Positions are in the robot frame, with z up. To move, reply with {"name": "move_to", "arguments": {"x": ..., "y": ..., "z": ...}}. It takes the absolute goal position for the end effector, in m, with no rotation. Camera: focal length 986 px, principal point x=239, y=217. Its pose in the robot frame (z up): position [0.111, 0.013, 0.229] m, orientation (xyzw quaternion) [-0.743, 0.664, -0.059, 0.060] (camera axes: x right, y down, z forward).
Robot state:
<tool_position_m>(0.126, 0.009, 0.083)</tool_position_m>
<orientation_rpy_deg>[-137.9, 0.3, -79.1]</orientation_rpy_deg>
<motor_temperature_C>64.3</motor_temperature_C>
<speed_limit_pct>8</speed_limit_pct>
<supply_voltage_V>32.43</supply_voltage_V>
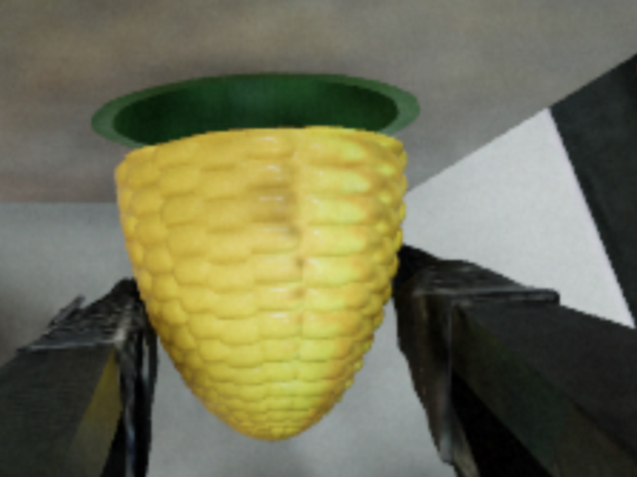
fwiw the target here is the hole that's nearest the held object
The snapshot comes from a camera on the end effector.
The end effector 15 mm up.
{"name": "move_to", "arguments": {"x": 0.126, "y": 0.009, "z": 0.098}}
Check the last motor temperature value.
64.3 C
